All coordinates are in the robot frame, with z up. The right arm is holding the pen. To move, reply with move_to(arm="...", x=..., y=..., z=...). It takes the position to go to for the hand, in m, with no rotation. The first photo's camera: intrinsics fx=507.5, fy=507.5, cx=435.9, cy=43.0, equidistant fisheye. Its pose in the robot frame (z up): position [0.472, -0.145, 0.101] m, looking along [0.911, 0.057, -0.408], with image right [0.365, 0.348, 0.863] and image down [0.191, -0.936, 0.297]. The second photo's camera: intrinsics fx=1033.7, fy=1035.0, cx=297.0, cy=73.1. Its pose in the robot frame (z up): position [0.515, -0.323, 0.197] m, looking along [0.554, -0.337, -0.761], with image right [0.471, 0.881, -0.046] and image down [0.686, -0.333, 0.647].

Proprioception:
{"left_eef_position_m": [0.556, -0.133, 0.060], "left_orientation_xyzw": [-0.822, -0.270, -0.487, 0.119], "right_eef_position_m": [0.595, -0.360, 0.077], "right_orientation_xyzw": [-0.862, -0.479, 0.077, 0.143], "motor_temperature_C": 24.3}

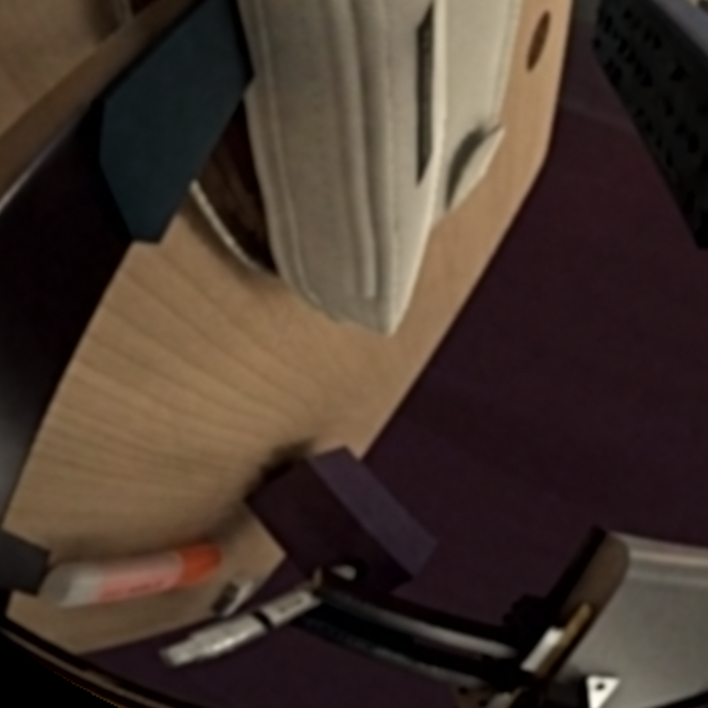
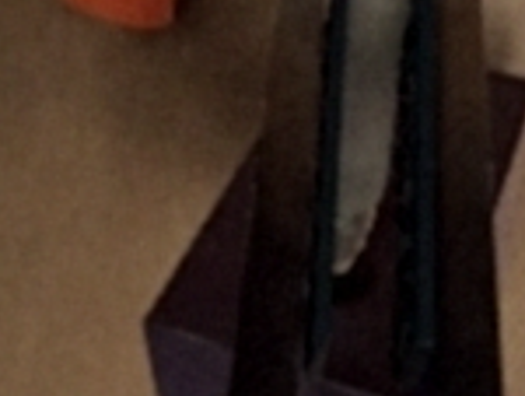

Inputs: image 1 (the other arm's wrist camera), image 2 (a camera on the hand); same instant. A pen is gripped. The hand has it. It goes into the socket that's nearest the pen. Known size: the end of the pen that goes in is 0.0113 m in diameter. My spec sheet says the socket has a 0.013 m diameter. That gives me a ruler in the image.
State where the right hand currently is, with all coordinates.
[0.595, -0.360, 0.077]
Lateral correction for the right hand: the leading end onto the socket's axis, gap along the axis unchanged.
move_to(arm="right", x=0.595, y=-0.360, z=0.077)
